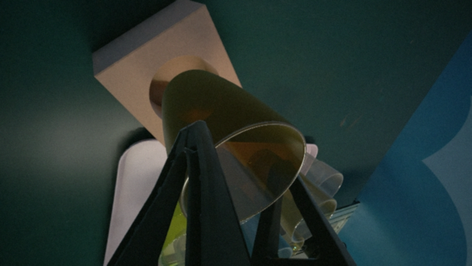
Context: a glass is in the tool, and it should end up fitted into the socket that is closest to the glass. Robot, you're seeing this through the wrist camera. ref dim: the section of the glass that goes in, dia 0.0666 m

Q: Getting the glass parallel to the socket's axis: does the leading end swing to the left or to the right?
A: Left
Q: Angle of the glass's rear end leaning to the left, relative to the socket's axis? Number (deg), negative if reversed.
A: 3
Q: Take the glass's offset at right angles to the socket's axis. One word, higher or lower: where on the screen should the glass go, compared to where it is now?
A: lower
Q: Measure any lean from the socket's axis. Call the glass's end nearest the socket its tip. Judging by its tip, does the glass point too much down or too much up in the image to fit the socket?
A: up
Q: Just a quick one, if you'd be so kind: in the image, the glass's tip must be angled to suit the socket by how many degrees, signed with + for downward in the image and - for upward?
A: +3°
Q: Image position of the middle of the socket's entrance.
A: (188, 93)
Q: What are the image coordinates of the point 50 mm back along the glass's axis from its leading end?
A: (215, 131)
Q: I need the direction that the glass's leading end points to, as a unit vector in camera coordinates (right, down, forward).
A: [-0.44, -0.56, 0.70]
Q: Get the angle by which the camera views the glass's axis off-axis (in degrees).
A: 32 degrees
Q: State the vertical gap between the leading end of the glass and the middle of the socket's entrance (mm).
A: 18.2 mm
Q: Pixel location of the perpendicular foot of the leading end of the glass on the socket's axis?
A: (195, 101)
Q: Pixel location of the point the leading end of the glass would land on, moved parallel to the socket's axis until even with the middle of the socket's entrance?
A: (186, 90)
